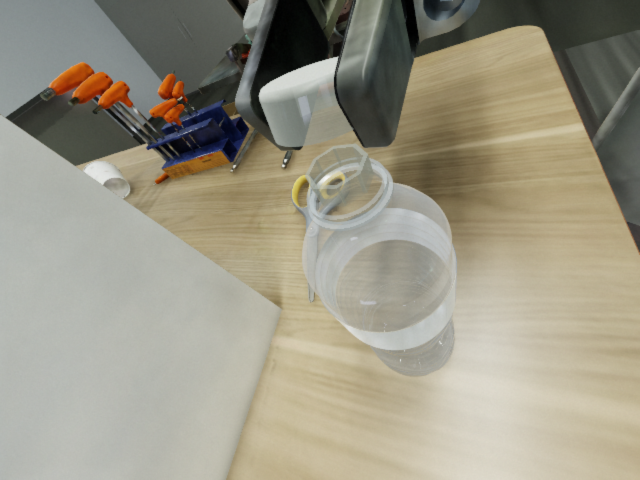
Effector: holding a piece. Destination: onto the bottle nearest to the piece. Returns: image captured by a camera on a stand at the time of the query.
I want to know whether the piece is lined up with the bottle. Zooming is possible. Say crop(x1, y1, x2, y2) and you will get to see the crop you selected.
crop(240, 40, 420, 220)
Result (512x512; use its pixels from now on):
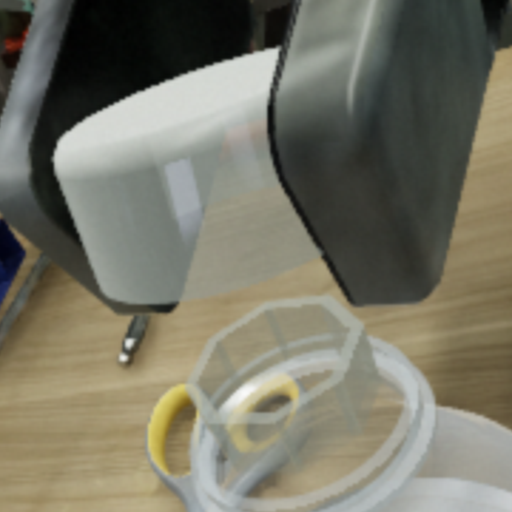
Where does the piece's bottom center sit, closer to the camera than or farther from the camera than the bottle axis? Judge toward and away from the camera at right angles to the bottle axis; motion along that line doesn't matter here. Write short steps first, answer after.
Bottom at (231, 237), bottle at (270, 357)
Gap along the axis ≈ 14.6 mm
Pushed straight on, it lands at (285, 361)
Its miss has a component of 10.6 px closer to the camera
Scale that way ≈ 5.7 px/mm
Offset = 10.6 / 5.7 = 1.9 mm
Answer: closer
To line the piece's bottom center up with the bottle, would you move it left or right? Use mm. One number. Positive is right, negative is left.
-1.2
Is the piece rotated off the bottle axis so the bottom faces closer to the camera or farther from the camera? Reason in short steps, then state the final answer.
If it were straight, the piece would be seen about 63° from end-on
It's seen about 73° from end-on
Its tail end leans 73 - 63 = 10° farther from the camera, so its bottom points closer to the camera
Answer: closer
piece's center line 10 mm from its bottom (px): (198, 111)
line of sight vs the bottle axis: 55°
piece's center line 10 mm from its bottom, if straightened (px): (183, 125)
